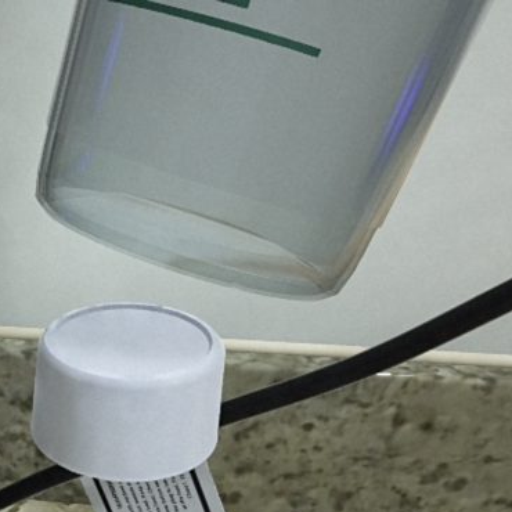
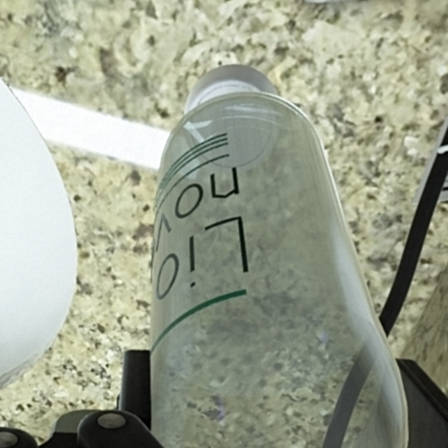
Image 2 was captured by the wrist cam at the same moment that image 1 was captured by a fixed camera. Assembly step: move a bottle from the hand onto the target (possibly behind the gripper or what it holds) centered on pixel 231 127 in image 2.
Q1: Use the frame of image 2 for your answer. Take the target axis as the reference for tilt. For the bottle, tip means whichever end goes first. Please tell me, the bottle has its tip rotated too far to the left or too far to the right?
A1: Too far to the left.
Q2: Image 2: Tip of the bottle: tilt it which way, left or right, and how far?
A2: 6° to the right
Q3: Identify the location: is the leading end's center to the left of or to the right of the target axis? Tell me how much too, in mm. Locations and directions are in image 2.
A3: Right, 4.0 mm
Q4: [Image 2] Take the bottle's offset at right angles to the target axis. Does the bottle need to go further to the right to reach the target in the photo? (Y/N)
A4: N
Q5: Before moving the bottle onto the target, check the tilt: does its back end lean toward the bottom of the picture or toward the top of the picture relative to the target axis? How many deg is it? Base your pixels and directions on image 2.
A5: Down, 16°
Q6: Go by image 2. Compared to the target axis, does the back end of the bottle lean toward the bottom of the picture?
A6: Yes
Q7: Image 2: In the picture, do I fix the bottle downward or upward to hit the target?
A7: Fix it upward in the picture.
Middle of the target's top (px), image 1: (131, 336)
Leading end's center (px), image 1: (183, 246)
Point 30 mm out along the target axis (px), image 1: (147, 155)
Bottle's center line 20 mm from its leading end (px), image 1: (230, 118)
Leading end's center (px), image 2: (239, 164)
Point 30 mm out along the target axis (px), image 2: (227, 151)
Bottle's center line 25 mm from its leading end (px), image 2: (245, 207)
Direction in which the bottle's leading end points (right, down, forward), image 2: [0.01, -0.72, 0.69]
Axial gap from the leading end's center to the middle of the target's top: 14.4 mm
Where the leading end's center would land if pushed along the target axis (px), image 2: (240, 152)
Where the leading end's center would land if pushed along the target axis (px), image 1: (173, 325)
